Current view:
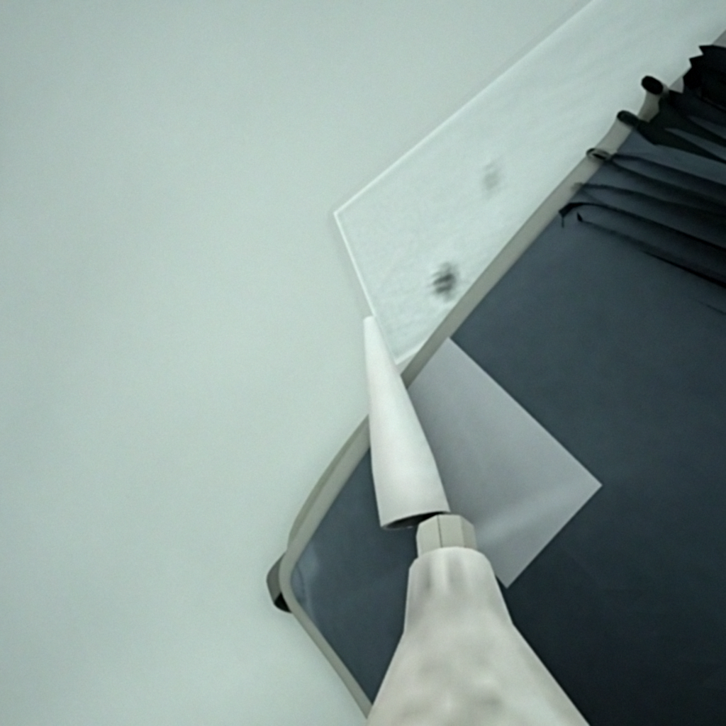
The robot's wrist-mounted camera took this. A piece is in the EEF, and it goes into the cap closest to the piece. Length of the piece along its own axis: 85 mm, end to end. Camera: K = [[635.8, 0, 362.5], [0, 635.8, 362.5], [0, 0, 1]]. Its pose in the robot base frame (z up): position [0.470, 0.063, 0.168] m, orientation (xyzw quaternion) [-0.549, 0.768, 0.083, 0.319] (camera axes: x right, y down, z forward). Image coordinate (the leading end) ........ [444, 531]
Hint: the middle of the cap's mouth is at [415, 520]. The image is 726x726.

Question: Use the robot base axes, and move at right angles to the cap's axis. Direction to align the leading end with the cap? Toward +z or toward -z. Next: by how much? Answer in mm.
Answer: -z, 4.1 mm

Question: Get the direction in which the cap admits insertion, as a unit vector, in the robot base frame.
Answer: [1.00, 0.00, 0.00]

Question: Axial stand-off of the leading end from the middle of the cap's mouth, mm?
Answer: 4.5 mm

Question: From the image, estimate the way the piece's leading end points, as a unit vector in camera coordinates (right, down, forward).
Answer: [-0.02, -0.65, 0.76]

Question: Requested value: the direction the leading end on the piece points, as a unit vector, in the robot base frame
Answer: [0.89, 0.12, -0.44]

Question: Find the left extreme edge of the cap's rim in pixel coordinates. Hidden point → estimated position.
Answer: [385, 527]

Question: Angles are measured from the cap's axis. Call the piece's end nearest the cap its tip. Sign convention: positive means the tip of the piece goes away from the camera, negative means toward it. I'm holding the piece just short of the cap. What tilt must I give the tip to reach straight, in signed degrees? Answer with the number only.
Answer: -26.4

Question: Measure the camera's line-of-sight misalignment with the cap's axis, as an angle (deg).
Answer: 81.1°

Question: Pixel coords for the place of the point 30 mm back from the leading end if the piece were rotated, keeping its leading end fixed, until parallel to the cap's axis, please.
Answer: [483, 692]

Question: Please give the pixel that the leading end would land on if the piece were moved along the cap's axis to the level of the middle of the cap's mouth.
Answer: [439, 509]

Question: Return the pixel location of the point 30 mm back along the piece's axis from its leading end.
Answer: [464, 682]

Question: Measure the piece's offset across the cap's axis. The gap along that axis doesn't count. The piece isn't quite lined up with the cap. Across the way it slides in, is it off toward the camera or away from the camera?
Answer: toward

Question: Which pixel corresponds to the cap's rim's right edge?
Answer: [445, 514]

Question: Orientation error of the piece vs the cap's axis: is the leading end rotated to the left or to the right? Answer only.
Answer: right

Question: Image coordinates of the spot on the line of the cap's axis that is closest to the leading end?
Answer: [420, 541]

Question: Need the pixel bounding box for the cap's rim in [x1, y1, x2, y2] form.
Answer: [385, 512, 445, 528]
